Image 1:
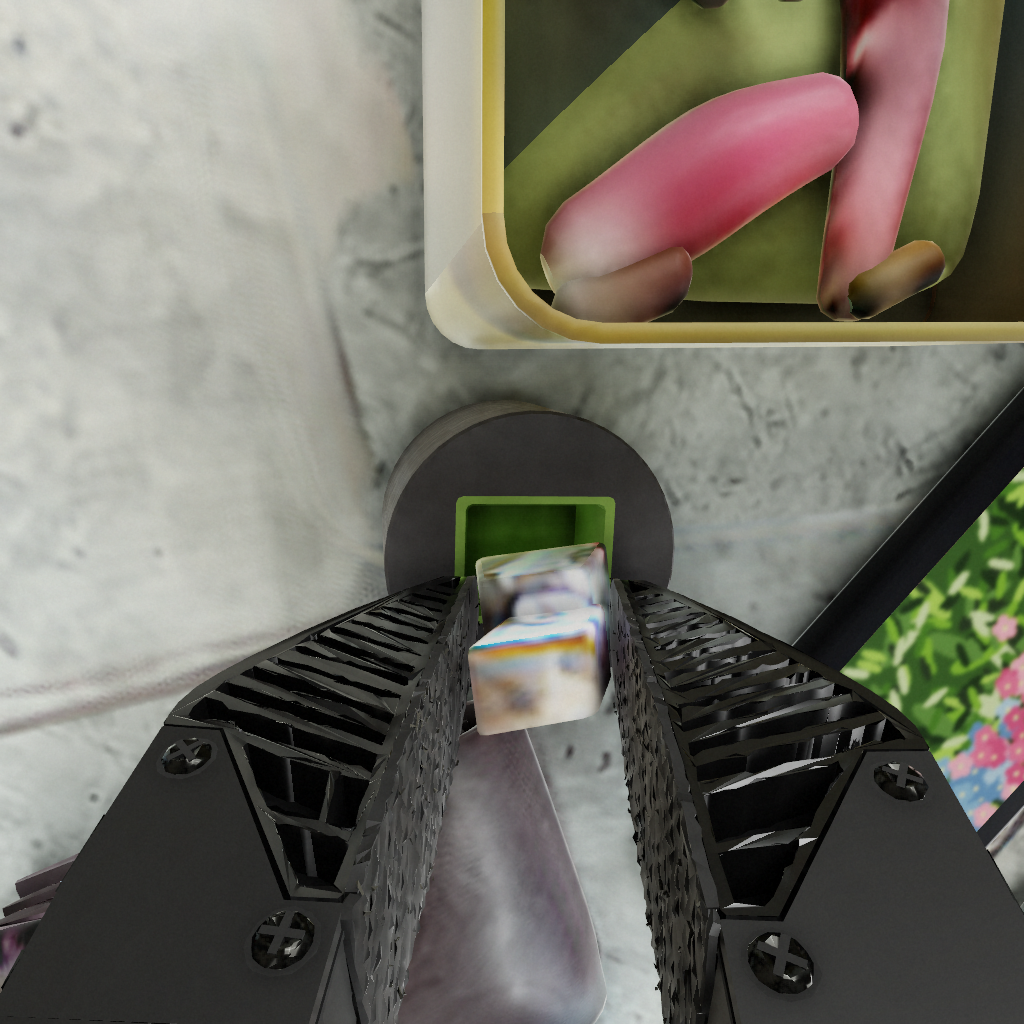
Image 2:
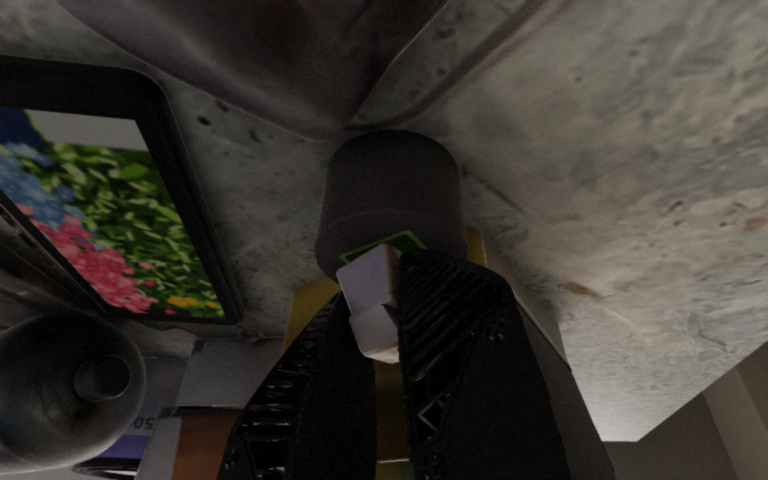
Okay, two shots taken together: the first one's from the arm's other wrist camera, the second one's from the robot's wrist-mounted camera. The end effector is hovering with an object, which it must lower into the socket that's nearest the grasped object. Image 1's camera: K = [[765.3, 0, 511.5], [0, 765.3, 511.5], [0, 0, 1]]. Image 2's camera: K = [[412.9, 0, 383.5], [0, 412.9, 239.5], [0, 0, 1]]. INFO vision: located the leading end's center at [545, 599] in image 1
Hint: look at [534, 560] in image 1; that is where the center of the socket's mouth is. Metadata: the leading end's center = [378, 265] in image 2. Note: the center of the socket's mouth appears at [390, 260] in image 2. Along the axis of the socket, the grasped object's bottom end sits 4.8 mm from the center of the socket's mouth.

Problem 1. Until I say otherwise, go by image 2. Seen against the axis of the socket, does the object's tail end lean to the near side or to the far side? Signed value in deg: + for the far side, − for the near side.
1
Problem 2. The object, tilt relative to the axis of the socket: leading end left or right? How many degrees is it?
Left, 7°
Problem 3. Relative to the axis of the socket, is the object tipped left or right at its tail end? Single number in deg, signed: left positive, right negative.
-7
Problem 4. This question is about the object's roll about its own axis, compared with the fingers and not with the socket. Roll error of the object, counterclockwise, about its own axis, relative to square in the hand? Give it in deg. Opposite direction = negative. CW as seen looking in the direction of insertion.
7
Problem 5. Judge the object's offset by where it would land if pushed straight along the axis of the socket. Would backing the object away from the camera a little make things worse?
No
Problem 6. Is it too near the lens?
Yes
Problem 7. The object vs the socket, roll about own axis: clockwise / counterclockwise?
Counterclockwise
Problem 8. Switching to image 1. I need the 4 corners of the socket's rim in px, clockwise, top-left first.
[466, 504], [606, 504], [599, 613], [463, 616]
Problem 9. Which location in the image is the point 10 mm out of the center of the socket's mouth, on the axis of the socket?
[547, 575]
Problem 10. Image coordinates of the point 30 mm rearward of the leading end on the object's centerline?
[575, 650]
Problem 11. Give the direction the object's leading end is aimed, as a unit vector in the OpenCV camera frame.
[-0.09, -0.11, 0.99]
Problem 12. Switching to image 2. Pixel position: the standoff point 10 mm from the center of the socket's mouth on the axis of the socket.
[389, 285]
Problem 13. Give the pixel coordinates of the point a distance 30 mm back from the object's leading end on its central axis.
[386, 353]
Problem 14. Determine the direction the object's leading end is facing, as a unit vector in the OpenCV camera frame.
[-0.09, -0.81, 0.58]
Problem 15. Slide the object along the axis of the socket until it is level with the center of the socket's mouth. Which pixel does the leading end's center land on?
[378, 253]
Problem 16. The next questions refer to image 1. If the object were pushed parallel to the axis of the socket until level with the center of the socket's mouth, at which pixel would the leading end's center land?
[539, 591]
